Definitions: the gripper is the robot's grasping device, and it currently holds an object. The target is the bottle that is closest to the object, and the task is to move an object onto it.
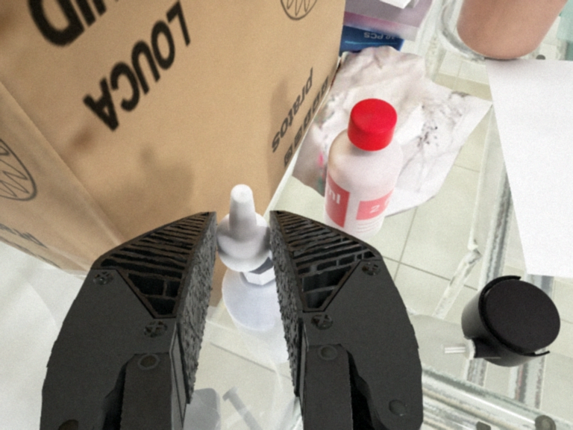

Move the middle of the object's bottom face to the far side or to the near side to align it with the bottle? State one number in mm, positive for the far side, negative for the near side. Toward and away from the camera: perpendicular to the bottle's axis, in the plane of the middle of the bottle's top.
-2.6
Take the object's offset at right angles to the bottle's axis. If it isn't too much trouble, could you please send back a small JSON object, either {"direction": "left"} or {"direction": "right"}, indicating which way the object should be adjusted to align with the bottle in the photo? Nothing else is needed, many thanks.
{"direction": "right"}
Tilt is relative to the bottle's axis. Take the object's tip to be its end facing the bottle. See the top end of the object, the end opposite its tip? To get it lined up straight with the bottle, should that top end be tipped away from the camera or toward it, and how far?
Away from the camera, 5 degrees.
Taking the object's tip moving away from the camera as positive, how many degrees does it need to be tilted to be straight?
-5°
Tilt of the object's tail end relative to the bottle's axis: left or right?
Right
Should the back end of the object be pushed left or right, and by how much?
Left, 5°
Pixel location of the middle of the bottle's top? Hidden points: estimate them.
(257, 256)
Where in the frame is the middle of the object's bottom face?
(243, 248)
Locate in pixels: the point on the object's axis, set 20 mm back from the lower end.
(242, 225)
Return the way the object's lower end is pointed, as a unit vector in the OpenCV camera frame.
[-0.07, 0.45, 0.89]
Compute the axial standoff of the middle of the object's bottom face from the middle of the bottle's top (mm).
4.8
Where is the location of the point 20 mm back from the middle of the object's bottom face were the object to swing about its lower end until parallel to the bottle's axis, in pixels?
(236, 222)
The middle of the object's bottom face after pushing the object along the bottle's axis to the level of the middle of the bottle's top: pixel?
(245, 253)
